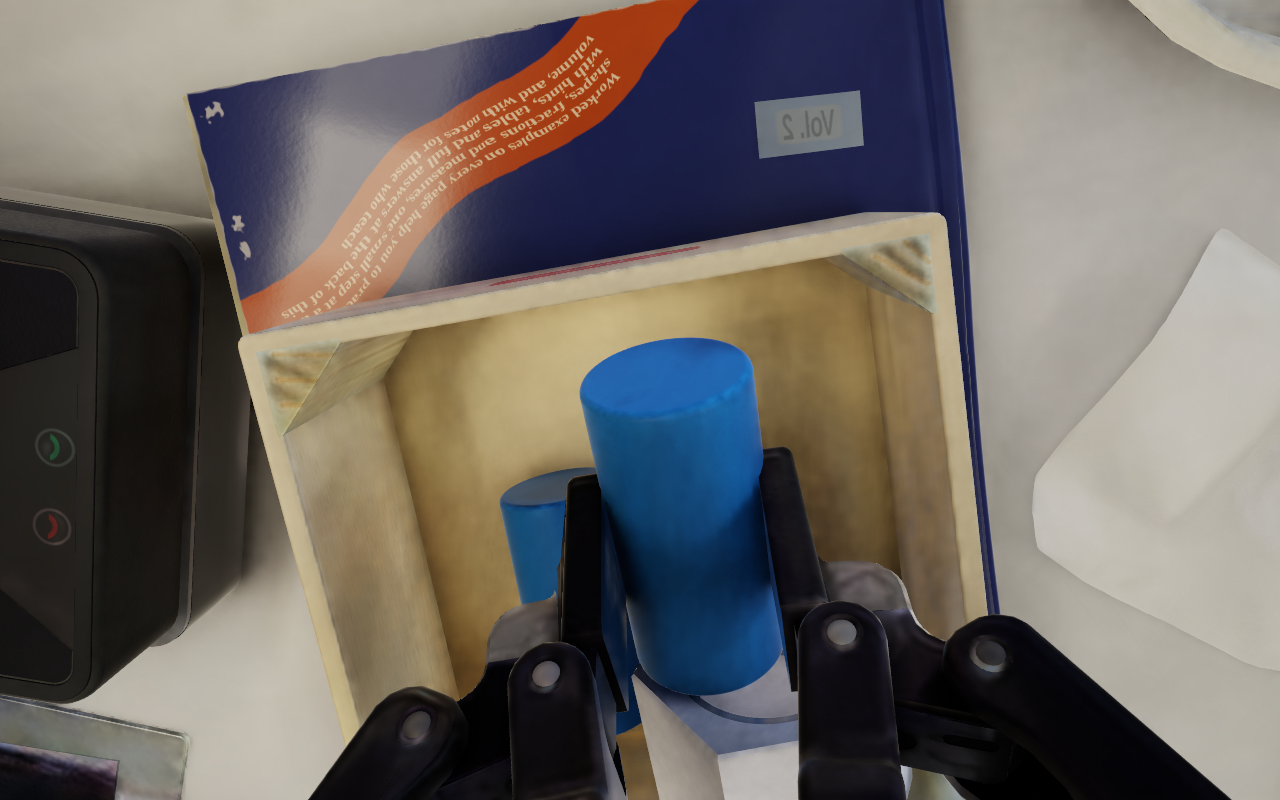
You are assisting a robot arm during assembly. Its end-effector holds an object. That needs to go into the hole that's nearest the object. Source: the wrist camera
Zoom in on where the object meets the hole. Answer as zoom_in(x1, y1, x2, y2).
zoom_in(490, 220, 1040, 770)
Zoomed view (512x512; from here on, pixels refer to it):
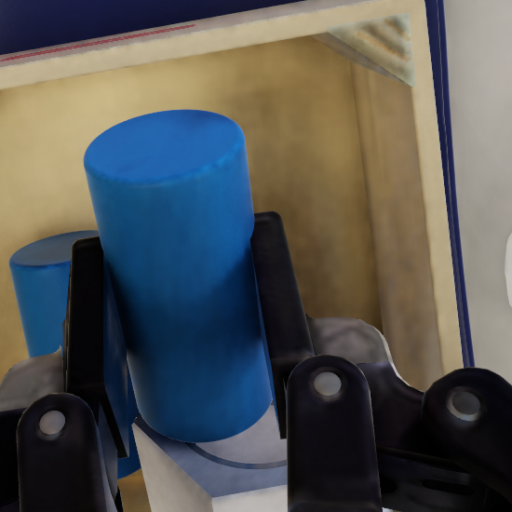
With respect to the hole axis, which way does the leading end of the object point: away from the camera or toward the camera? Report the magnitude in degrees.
1 degree away
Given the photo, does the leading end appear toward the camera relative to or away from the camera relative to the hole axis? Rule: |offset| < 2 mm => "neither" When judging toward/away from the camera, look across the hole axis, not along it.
away
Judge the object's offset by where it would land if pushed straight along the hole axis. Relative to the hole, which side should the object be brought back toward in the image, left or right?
Right
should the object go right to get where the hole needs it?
yes
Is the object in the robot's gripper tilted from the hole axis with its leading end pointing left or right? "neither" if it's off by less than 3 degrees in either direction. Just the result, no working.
neither
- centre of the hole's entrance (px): (258, 399)
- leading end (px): (205, 392)
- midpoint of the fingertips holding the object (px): (180, 253)
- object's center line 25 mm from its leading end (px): (189, 298)
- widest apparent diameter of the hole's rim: 166 px
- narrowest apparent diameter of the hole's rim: 117 px
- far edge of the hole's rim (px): (248, 347)
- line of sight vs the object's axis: 48 degrees
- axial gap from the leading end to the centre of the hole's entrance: 1.1 mm
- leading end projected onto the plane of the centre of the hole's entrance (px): (206, 396)
